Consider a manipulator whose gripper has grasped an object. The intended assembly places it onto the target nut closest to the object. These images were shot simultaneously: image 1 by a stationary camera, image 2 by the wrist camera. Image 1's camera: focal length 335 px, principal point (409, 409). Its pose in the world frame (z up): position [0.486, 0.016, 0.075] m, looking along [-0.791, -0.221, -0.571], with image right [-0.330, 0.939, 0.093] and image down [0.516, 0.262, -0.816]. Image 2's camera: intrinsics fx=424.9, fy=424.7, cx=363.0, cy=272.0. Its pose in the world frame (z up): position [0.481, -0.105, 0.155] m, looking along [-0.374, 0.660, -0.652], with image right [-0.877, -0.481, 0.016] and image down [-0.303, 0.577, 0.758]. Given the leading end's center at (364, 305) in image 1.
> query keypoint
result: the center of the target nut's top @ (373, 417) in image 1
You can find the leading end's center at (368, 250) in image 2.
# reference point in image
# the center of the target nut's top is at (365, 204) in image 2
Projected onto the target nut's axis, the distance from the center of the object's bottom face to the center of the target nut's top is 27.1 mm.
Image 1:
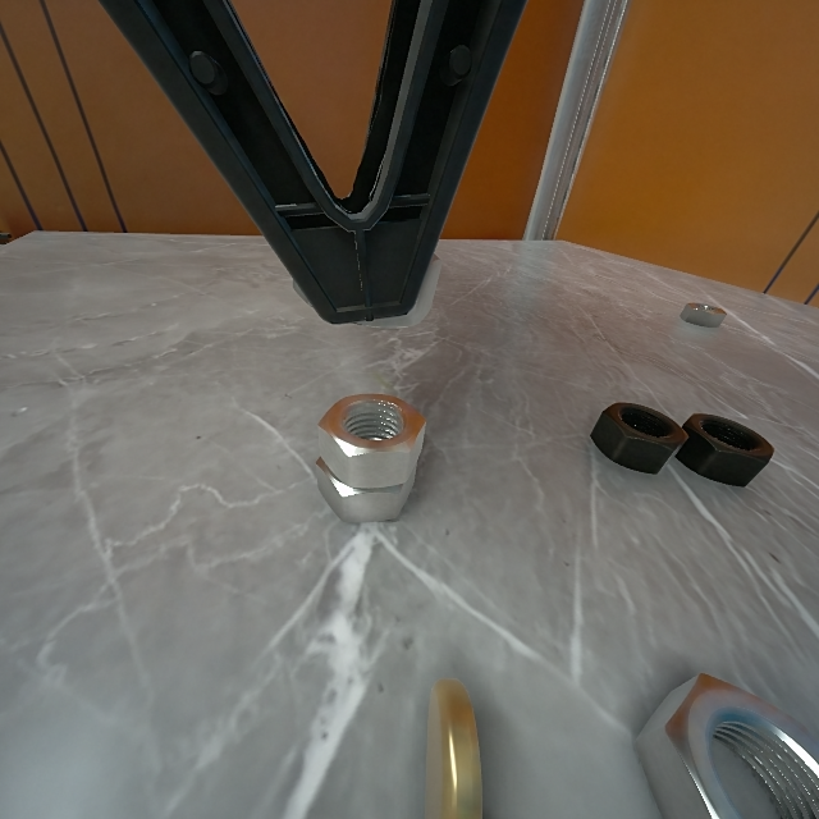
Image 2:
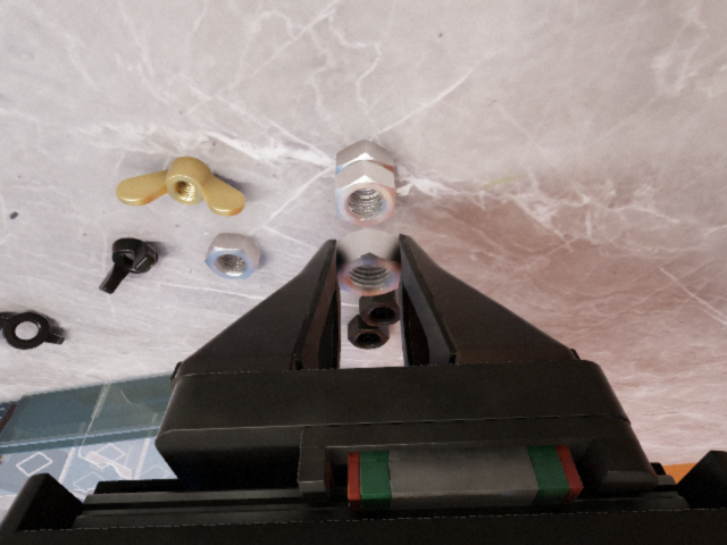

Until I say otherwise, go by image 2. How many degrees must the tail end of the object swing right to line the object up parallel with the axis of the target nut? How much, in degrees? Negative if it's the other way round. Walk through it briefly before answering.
Leading end at (368, 250)
10 mm back along its center line: (369, 274)
If it were straight, that would be at (369, 271)
The difference has a component of 0.1 px right
At about 3.0 px/mm, that's 0.1 / 3.0 = 0.0 mm
Its tail end leans asin(0.0 / 10) = 0° that way
Final answer: 0
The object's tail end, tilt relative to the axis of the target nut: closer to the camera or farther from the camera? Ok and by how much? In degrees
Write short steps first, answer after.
Leading end at (368, 250)
10 mm back along its center line: (369, 274)
If it were straight, that would be at (369, 271)
The difference has a component of 2.4 px farther from the camera
At about 1.95 px/mm, that's 2.4 / 1.95 = 1.2 mm
Its tail end leans asin(1.2 / 10) = 7° that way, so its leading end points closer to the camera
Final answer: 7 degrees farther
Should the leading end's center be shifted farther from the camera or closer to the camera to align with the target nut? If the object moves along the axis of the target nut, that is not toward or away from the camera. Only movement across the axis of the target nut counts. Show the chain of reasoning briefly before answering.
Image 2: leading end at (368, 250), target nut at (365, 204)
Image 1: leading end at (364, 305), target nut at (373, 417)
Let g be the gap along the axis, d the offset away from image 2's camera, and s the offset to the right in image 2
s ≈ 0.6 mm
In image 2 it looks 15.6 mm out along the axis: 0.65 g + 0.76 d = 15.6
In image 1 it looks -2.6 mm across the axis (right is positive): 0.99 d - 0.13 s = -2.6
Solving: g = 27.0 mm, d = -2.5 mm
Final answer: Farther
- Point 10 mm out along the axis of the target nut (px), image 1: (374, 382)
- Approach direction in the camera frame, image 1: [-0.09, 0.82, 0.57]
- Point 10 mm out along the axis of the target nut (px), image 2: (365, 222)
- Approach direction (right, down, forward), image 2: [-0.02, -0.76, 0.65]
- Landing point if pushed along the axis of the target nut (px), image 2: (366, 199)
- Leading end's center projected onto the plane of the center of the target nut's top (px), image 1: (362, 416)
